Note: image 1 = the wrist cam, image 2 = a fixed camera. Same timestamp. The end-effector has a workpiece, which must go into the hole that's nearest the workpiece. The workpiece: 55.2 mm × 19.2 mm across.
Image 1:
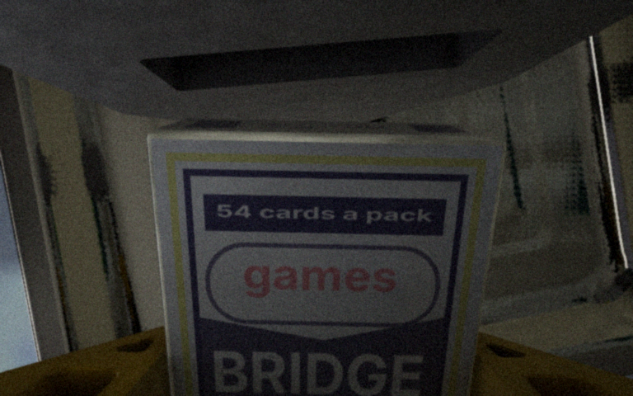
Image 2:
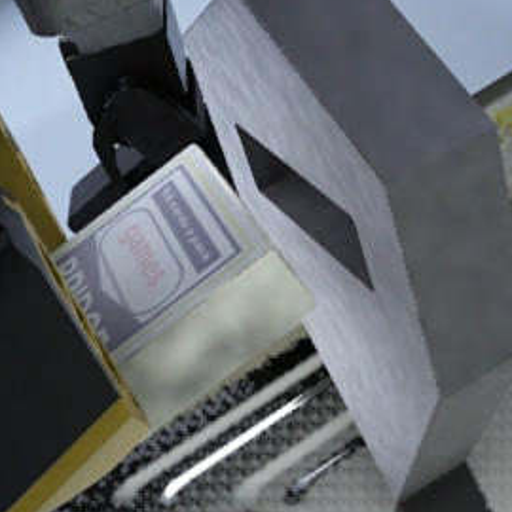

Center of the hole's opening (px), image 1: [320, 64]
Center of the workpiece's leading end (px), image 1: [325, 126]
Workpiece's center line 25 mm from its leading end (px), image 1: [322, 260]
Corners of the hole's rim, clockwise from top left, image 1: [135, 59], [506, 28], [458, 67], [178, 91]
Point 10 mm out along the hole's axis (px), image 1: [325, 120]
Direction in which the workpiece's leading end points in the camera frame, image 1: [0.02, -0.96, -0.28]
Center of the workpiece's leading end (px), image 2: [253, 216]
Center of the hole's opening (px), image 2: [299, 202]
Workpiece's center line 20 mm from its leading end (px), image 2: [182, 271]
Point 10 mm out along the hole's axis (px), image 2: [261, 222]
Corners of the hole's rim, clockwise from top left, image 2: [233, 121], [353, 217], [375, 294], [257, 189]
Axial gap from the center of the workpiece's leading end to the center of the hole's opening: 11 mm
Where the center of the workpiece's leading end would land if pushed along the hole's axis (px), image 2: [296, 193]
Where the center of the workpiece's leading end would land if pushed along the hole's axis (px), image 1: [319, 59]

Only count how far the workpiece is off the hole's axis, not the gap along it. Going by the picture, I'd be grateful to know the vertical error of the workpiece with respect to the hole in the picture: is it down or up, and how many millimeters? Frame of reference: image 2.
Up, 2 mm

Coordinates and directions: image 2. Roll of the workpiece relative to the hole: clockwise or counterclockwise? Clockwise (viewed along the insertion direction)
Counterclockwise

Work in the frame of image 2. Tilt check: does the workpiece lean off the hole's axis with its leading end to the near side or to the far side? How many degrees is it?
13.6 degrees to the near side

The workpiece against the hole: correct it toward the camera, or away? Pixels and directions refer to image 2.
away

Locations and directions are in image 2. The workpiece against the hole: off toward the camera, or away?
toward the camera

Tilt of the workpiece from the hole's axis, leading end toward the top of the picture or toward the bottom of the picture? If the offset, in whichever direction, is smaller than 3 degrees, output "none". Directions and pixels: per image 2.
Up

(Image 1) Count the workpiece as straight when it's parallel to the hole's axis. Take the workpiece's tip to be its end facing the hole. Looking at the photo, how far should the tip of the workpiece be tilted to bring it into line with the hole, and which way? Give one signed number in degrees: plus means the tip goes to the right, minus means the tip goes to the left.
-6.5°
